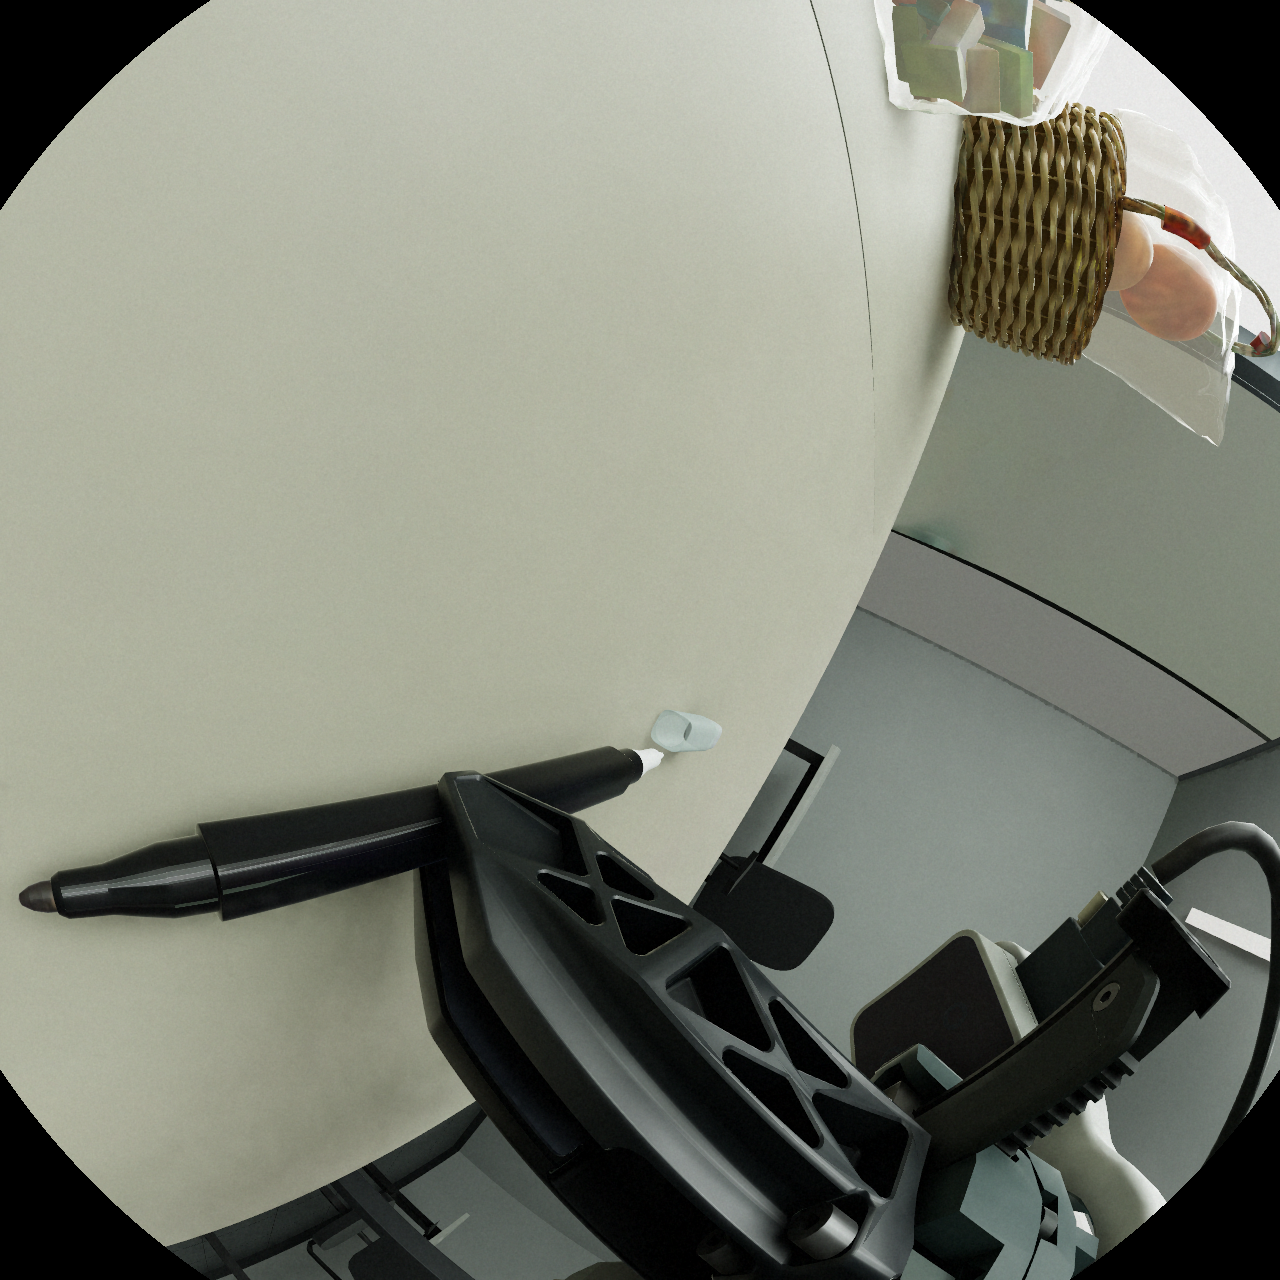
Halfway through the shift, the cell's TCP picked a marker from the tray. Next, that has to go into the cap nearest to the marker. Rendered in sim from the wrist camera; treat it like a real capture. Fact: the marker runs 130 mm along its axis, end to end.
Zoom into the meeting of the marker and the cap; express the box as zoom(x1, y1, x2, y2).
zoom(570, 680, 690, 800)
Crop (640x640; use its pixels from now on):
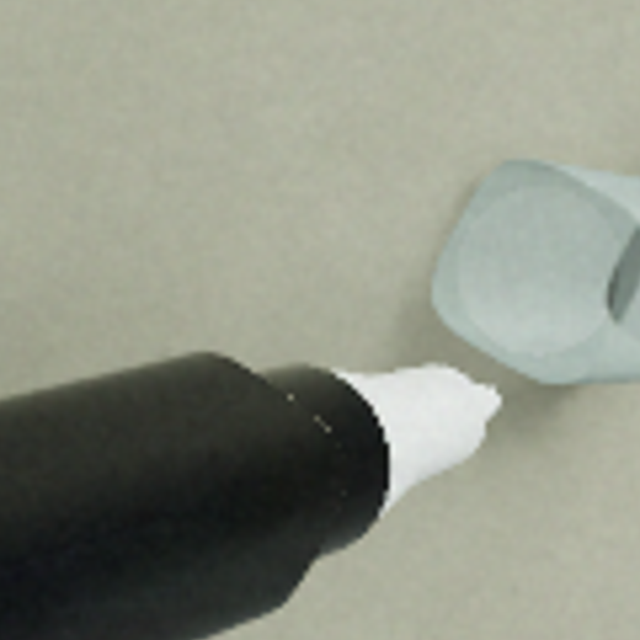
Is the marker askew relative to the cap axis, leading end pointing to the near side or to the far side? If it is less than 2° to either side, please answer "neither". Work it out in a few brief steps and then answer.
Leading end at [492, 398]
30 mm back along its center line: [138, 512]
If it were straight, that would be at [197, 405]
The difference has a component of 60.6 px to the far side
At about 22.84 px/mm, that's 60.6 / 22.84 = 2.7 mm
Its tail end leans asin(2.7 / 30) = 5° that way, so its leading end points to the near side
Answer: near side
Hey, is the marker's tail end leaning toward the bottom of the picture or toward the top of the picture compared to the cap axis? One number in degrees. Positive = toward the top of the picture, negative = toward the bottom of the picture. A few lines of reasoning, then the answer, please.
Leading end at [492, 398]
30 mm back along its center line: [138, 512]
If it were straight, that would be at [197, 405]
The difference has a component of 111.3 px toward the bottom of the picture
At about 25.71 px/mm, that's 111.3 / 25.71 = 4.3 mm
Its tail end leans asin(4.3 / 30) = 8° that way, so its leading end points toward the top of the picture
Answer: -8
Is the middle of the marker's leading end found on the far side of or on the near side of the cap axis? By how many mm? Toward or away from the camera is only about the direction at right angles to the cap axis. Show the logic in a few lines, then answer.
Leading end at [492, 398], cap at [538, 270]
Gap along the axis ≈ 10.2 mm
Pushed straight in, it lands at [566, 395]
Its miss has a component of 31.8 px to the near side
Scale that way ≈ 18.22 px/mm
Offset = 31.8 / 18.22 = 1.7 mm
Answer: near side, 1.7 mm
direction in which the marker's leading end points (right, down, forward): [0.49, 0.04, 0.87]
